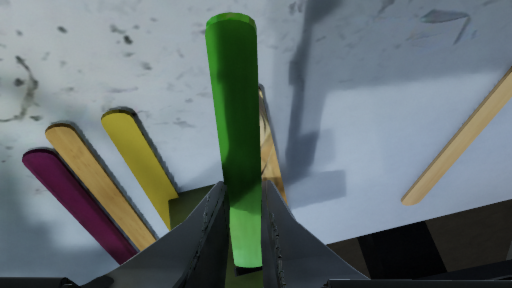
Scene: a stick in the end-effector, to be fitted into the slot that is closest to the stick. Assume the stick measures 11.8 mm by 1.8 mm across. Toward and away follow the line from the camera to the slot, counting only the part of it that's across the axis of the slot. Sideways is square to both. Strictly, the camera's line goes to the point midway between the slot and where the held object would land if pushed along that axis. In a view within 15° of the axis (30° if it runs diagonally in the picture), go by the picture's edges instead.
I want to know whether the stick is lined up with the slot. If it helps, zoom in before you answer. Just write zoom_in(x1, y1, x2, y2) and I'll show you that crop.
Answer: zoom_in(200, 188, 300, 288)
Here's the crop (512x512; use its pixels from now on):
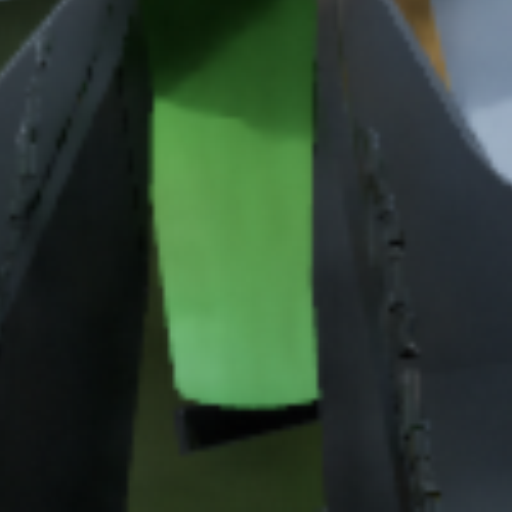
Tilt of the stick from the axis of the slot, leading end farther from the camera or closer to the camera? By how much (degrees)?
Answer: Farther, 7°
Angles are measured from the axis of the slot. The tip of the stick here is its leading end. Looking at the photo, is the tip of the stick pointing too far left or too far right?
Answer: It's pointing too far left.
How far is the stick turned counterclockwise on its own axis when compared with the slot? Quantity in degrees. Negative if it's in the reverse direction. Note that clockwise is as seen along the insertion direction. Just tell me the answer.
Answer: -11
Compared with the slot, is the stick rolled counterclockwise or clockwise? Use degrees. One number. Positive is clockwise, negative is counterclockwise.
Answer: 11
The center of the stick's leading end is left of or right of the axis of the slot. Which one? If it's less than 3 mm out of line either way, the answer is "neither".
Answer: neither
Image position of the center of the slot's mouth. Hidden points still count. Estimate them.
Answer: (268, 410)
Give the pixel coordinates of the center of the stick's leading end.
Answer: (254, 396)
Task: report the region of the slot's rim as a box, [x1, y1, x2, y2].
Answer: [181, 369, 355, 451]
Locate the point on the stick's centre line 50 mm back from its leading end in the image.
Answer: (234, 130)
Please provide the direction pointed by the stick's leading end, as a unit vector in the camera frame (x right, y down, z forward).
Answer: [0.01, 0.54, 0.84]
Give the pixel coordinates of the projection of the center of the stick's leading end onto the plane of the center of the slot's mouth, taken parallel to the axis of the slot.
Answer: (262, 414)
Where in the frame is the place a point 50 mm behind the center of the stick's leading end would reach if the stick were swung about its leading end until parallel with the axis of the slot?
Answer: (118, 85)
